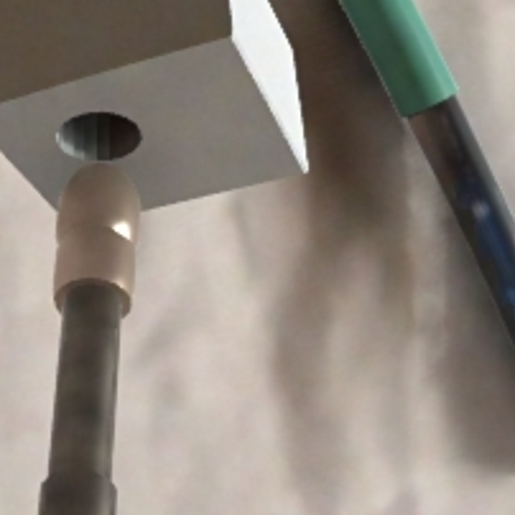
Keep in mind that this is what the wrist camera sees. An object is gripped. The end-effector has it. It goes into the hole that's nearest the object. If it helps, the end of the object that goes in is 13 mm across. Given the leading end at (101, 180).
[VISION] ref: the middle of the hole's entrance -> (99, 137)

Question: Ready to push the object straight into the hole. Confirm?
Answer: Not yet. Swing the object's back end 4 degrees right and 11 degrees away from the camera, pivoting on its leading end. Move the object 3.0 mm towards the camera. Then guide it straight in.
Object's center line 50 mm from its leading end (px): (82, 441)
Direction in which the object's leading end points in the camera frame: [0.08, -0.84, 0.53]
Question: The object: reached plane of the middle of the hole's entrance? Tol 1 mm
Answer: No
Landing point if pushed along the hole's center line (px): (100, 147)
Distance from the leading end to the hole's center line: 3.0 mm
